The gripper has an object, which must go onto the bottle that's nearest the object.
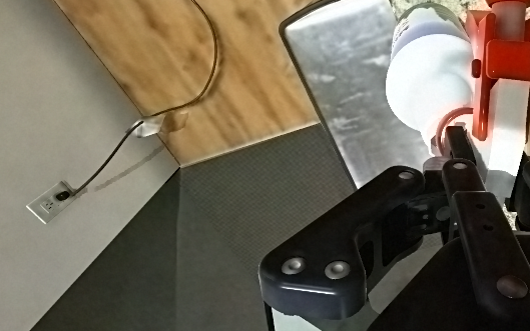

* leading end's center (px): (465, 136)
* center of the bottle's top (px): (449, 144)
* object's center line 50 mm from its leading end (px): (483, 150)
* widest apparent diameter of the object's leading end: 60 px
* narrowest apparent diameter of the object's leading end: 58 px
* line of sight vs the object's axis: 11 deg
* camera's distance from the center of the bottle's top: 22.5 cm
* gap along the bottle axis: 13 mm
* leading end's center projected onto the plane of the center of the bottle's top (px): (461, 125)
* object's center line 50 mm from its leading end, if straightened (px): (481, 195)

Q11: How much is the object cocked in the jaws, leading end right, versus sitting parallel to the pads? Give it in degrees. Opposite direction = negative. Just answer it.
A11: 1

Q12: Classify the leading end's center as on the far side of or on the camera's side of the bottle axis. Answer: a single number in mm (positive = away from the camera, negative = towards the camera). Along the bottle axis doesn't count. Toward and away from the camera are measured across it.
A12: -11

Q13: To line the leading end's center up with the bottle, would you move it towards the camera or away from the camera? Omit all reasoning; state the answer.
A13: away

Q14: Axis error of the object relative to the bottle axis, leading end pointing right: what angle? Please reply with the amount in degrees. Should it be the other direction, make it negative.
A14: -6

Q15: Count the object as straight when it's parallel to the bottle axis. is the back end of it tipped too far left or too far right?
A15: right

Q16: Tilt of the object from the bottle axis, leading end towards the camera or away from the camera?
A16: away

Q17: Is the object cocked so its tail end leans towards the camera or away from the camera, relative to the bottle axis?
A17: towards
